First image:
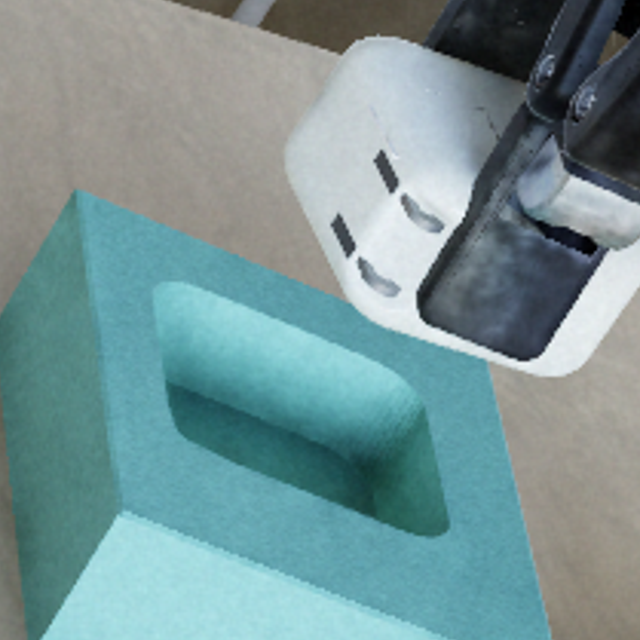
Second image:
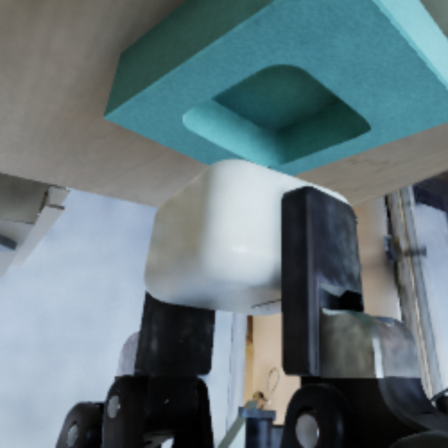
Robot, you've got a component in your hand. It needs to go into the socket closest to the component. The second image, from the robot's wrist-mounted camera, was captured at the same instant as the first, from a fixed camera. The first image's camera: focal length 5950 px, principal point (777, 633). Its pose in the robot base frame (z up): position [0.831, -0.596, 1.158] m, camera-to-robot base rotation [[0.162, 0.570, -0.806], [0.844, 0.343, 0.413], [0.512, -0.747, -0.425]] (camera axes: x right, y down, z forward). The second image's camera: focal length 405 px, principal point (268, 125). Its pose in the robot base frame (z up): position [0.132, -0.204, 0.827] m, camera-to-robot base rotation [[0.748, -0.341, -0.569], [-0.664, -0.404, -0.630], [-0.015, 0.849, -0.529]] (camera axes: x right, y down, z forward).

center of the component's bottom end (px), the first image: (417, 277)
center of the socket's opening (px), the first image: (300, 407)
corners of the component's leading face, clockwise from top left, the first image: (272, 163), (479, 232), (562, 392), (351, 325)
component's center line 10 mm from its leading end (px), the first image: (451, 228)
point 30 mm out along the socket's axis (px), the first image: (394, 257)
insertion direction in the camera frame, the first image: [-0.51, 0.75, 0.43]
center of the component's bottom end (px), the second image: (251, 197)
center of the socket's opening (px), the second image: (275, 125)
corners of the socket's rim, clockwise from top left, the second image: (170, 120), (286, 55), (378, 129), (268, 170)
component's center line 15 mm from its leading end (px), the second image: (248, 247)
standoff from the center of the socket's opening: 26.7 mm
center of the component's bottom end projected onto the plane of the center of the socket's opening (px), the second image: (254, 120)
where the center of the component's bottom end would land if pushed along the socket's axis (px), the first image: (334, 410)
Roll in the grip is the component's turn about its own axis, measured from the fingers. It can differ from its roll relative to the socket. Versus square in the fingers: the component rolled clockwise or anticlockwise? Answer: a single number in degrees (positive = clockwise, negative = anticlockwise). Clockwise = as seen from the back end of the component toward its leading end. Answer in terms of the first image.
-14
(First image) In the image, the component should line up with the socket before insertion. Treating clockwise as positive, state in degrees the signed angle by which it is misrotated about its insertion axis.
-14°
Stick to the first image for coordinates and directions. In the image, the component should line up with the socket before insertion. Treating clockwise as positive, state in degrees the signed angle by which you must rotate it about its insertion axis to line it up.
+14°
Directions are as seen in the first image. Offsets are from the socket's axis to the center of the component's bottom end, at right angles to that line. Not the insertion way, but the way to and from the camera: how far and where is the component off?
5.6 mm too far from the camera
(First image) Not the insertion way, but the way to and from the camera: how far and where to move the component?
5.6 mm closer to the camera
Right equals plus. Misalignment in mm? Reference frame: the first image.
4.7 mm
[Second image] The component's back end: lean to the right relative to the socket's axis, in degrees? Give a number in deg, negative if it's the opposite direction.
-1
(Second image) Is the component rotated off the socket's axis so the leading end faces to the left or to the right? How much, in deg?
right, 1 deg
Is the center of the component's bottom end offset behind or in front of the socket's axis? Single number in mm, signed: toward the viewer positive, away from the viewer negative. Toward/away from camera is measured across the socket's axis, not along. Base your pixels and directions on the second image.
2.3
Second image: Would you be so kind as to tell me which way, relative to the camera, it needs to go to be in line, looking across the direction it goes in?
Away from the camera
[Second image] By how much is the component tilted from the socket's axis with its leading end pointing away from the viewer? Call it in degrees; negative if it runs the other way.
2
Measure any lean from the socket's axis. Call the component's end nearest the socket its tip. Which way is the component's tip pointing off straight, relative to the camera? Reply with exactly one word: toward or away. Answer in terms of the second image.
away
